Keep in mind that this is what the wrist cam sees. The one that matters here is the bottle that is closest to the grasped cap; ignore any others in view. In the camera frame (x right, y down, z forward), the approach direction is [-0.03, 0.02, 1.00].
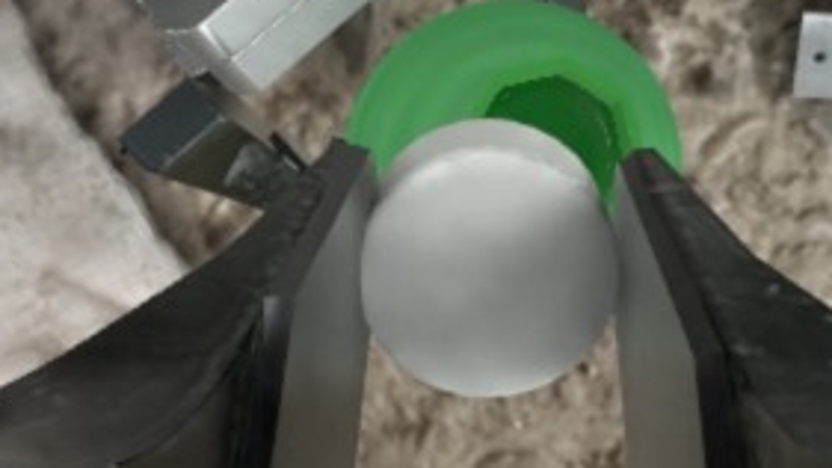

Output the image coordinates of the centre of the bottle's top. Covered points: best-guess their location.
[552, 148]
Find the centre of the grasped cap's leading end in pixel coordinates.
[486, 235]
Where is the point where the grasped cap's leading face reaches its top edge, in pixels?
[486, 116]
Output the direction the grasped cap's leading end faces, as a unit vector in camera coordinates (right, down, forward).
[-0.01, -0.27, 0.96]
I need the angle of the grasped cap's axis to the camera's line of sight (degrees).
19°
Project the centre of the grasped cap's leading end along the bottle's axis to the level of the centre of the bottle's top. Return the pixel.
[484, 233]
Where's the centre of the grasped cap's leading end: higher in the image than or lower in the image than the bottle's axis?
Lower
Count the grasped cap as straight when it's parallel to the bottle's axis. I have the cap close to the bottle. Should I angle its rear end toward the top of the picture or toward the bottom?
Top
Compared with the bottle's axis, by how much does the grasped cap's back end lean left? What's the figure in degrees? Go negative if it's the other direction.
1
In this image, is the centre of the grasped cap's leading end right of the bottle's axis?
No
